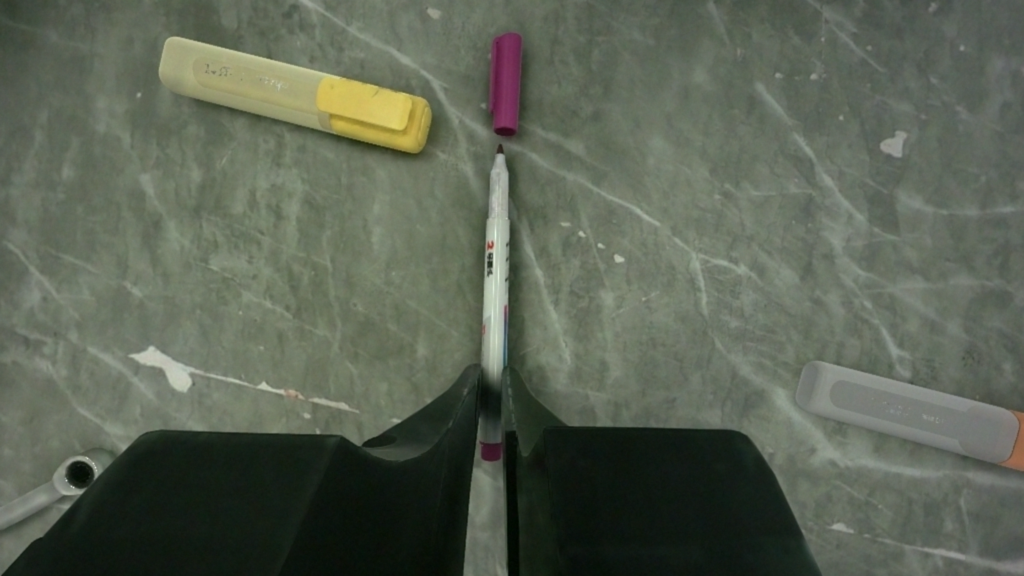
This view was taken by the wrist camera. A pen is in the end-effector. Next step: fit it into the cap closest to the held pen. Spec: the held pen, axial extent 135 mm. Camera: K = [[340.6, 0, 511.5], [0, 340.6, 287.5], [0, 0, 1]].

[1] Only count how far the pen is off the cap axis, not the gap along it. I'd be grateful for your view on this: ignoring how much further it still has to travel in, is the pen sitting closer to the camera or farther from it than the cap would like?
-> closer

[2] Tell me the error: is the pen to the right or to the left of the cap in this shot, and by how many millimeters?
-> To the left, 1.9 millimeters

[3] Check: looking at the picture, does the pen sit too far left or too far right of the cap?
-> Too far left

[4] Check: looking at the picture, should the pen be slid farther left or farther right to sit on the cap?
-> Farther right

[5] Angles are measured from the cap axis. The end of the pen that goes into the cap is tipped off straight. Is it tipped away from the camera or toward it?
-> away

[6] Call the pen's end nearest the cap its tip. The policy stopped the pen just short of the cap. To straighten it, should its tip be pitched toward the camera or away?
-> Its tip should be pitched toward the camera.
